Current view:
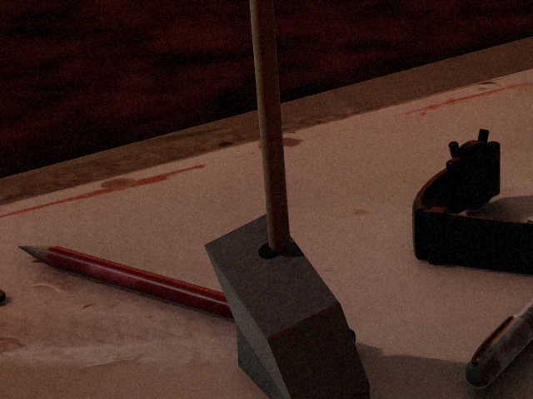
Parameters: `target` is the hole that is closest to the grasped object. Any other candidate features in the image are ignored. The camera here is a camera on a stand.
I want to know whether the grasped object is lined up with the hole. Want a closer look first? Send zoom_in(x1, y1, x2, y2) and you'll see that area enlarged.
zoom_in(210, 160, 310, 260)
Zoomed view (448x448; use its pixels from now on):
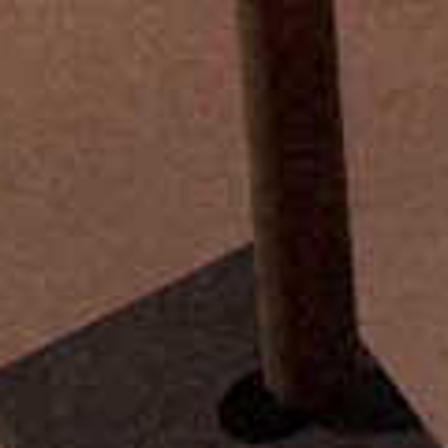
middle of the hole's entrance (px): [273, 403]
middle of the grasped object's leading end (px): [314, 390]
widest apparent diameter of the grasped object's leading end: 97 px
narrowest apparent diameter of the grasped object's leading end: 54 px
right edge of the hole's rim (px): [329, 382]
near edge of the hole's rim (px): [287, 438]
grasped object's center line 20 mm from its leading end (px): [296, 169]
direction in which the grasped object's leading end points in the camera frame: [0.07, 0.84, 0.54]
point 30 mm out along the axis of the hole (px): [161, 113]
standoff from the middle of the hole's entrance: 1.2 mm
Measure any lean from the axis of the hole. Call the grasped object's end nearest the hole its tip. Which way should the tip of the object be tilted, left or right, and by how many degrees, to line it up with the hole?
Right, 14 degrees
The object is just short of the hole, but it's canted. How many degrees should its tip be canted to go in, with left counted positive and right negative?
-14°
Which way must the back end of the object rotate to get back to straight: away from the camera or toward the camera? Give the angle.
Toward the camera, 5°
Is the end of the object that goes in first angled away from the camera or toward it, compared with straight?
toward
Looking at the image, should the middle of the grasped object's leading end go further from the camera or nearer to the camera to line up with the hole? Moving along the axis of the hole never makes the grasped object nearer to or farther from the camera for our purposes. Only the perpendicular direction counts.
further
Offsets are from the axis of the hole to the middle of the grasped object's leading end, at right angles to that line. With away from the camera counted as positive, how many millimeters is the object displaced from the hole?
-1.7 mm
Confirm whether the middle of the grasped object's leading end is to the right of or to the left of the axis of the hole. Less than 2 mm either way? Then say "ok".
right
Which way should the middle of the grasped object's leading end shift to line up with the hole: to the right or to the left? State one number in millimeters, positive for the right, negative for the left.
-3.2
